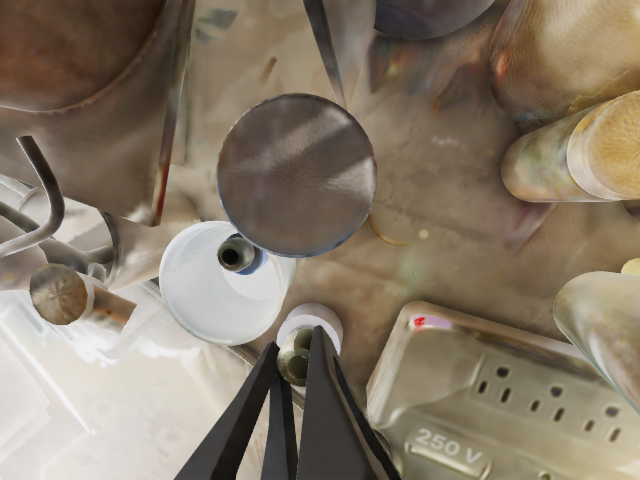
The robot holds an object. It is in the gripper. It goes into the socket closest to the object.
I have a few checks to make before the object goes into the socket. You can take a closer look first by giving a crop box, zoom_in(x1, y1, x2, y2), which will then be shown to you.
zoom_in(240, 240, 390, 390)
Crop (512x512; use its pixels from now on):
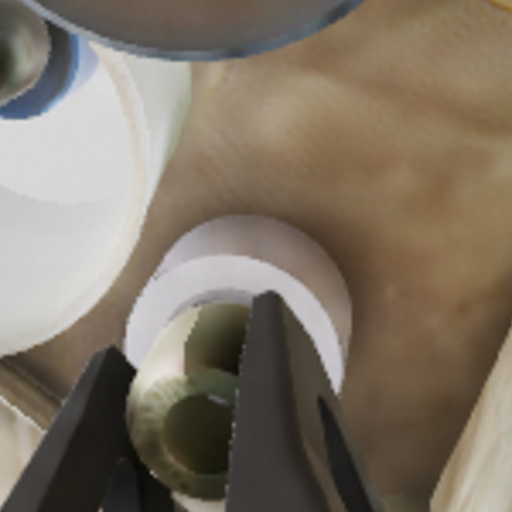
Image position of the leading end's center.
[228, 368]
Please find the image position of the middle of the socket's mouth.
[232, 359]
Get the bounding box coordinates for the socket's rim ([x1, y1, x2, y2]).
[166, 295, 298, 422]
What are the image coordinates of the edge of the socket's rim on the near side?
[254, 301]
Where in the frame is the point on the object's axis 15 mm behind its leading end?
[208, 426]
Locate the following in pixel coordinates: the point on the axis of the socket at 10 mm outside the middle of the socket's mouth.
[220, 388]
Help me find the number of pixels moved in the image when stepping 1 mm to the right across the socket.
5.4
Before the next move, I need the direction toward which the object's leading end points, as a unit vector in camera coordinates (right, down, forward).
[0.14, -0.15, 0.98]
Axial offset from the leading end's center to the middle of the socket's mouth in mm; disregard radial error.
29 mm
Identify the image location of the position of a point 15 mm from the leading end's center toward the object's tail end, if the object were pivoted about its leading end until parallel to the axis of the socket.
[207, 425]
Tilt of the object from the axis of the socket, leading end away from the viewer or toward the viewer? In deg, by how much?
0 deg
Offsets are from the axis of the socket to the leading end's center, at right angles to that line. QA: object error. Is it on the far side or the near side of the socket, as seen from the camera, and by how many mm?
Near side, 16 mm
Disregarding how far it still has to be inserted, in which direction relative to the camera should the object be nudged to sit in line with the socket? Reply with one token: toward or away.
away
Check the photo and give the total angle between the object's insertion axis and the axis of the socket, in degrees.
1 deg
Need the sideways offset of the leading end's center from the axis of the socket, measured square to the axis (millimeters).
16 mm
